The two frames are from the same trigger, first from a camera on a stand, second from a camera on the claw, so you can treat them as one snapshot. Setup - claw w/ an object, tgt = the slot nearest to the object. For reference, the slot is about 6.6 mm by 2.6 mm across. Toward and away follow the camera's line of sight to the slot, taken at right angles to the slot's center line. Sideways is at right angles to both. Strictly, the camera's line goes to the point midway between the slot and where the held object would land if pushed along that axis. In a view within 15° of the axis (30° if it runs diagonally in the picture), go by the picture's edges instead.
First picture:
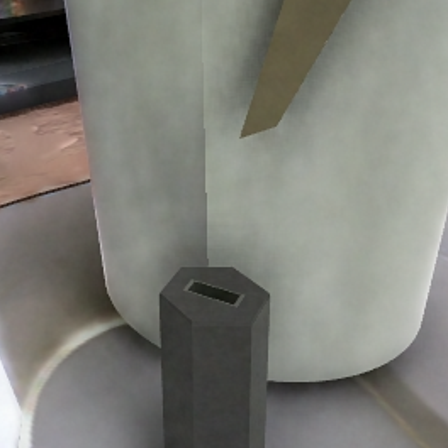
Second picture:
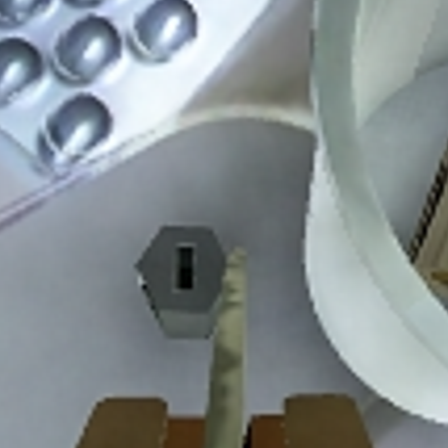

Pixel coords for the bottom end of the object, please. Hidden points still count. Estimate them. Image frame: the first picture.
(244, 137)

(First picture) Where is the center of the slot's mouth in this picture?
(213, 292)

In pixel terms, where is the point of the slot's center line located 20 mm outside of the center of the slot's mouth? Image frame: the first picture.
(213, 167)

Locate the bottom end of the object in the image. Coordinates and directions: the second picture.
(238, 253)

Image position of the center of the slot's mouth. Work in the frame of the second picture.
(184, 268)

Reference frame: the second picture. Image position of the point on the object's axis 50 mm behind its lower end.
(233, 372)

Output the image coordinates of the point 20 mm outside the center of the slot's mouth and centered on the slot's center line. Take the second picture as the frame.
(181, 241)

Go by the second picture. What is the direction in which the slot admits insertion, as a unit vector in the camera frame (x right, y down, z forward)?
[-0.05, 0.11, 0.99]

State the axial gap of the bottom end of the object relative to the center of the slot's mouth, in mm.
21.5 mm

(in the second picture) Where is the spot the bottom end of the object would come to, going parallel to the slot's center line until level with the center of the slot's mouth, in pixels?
(234, 280)

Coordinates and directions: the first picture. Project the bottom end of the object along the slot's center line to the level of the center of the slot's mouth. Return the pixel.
(242, 269)

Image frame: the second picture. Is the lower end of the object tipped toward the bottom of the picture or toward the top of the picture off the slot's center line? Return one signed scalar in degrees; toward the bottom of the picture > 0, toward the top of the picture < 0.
-23

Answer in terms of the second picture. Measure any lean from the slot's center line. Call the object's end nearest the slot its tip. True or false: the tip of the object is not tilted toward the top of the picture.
False

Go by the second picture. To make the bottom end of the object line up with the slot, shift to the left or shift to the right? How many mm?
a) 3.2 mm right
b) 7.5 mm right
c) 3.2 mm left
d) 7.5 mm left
d

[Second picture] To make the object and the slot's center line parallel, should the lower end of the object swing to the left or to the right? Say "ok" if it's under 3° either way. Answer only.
ok

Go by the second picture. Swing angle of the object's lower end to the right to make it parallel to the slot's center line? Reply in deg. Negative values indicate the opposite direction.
-2

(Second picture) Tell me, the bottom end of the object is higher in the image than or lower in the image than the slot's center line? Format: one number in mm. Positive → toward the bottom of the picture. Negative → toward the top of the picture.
1.8
